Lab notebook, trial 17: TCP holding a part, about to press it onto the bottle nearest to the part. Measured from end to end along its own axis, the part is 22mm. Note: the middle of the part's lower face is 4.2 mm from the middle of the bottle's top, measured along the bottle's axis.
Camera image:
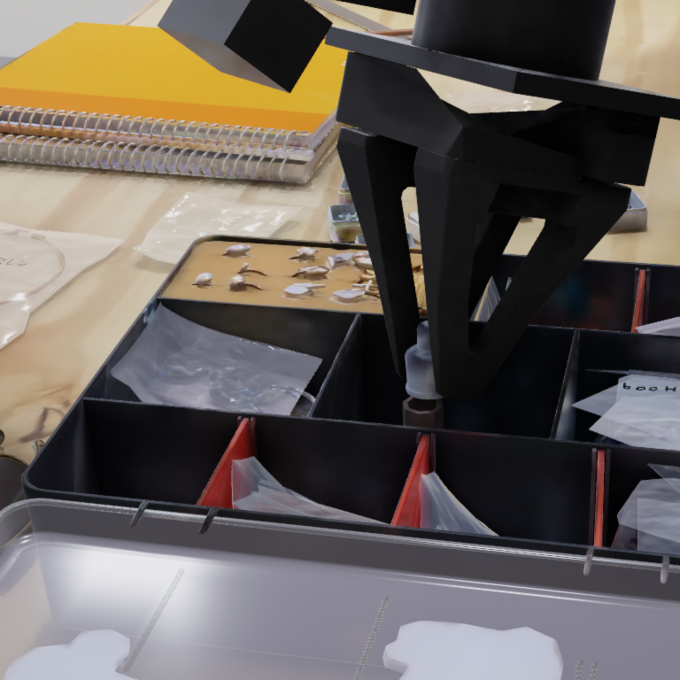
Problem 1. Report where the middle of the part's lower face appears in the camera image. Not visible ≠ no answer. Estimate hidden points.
[432, 388]

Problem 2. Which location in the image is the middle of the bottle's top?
[422, 403]

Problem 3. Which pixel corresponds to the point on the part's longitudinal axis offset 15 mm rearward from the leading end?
[429, 344]

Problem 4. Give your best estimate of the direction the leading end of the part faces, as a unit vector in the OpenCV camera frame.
[0.09, 0.92, 0.39]

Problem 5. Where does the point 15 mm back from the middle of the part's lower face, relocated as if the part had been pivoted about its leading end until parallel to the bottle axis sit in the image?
[432, 345]

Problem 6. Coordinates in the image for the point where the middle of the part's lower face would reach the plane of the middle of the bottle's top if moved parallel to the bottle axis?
[432, 400]

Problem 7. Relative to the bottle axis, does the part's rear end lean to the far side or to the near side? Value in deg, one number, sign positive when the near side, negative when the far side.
-4

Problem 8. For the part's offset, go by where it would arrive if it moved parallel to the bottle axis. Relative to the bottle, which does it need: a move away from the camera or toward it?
toward

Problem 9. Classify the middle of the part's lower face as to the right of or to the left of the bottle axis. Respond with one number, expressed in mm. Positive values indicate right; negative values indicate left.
3.1

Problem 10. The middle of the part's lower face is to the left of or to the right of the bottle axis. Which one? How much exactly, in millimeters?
Right, 3.1 mm
